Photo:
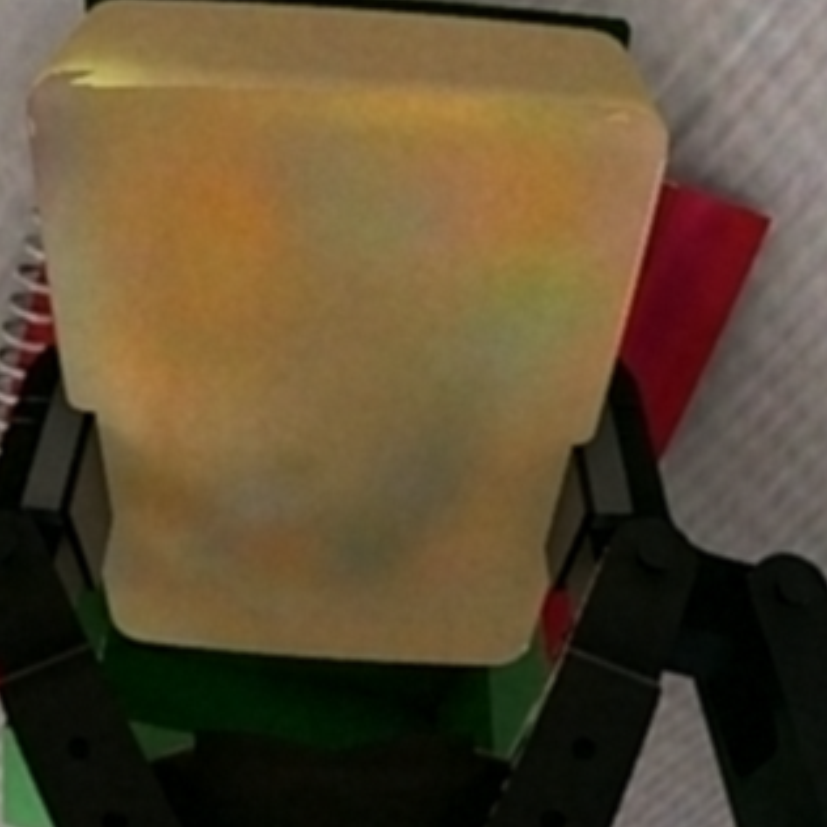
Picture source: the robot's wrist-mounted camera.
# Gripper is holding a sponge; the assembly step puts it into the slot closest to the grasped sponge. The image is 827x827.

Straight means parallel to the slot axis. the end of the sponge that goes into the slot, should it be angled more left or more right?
left

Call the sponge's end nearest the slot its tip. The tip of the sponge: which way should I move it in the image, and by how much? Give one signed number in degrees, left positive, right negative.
13°

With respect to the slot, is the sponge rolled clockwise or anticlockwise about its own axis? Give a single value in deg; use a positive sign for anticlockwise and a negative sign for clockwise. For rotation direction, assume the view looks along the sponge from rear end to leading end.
-1

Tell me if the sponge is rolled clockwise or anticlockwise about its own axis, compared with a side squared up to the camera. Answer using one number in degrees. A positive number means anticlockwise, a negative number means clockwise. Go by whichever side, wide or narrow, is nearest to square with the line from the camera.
-1

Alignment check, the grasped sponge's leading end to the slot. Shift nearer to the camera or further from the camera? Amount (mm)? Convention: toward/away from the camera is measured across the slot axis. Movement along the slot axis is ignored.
nearer, 11 mm

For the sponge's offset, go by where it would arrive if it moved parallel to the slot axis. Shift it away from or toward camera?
Toward
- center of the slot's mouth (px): [303, 677]
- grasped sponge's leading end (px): [323, 593]
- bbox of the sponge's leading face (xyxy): [127, 519, 513, 669]
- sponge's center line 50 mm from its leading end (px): [332, 398]
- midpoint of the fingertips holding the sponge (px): [332, 356]
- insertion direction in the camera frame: [-0.31, 0.79, 0.53]
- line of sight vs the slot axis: 33 degrees
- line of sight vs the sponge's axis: 36 degrees
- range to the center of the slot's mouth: 19.2 cm

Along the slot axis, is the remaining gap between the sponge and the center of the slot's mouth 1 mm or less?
no
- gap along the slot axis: 13 mm
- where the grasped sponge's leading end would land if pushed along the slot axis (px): [305, 629]
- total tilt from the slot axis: 14 degrees
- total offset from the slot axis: 11 mm
